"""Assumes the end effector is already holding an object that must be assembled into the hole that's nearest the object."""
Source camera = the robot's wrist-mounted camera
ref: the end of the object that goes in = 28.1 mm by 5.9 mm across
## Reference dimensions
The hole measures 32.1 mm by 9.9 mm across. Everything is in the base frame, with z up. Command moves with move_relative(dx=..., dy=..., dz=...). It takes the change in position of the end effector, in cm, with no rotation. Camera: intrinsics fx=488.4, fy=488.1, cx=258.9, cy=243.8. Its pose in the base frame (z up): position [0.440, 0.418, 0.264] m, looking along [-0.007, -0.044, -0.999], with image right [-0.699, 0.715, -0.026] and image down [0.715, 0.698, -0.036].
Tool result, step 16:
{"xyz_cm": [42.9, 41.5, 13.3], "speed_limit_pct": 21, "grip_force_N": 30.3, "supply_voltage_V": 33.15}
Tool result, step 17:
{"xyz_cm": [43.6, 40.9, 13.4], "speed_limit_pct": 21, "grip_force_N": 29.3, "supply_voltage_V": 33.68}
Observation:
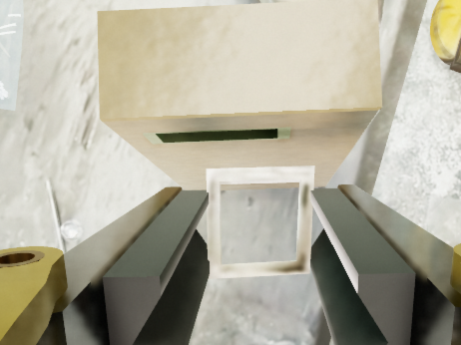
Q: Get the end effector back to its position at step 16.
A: move_relative(dx=-0.7, dy=0.6, dz=-0.1)
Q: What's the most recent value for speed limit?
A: 21%
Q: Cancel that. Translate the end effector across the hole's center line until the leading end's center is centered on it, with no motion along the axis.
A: move_relative(dx=0.8, dy=-0.8, dz=-0.3)
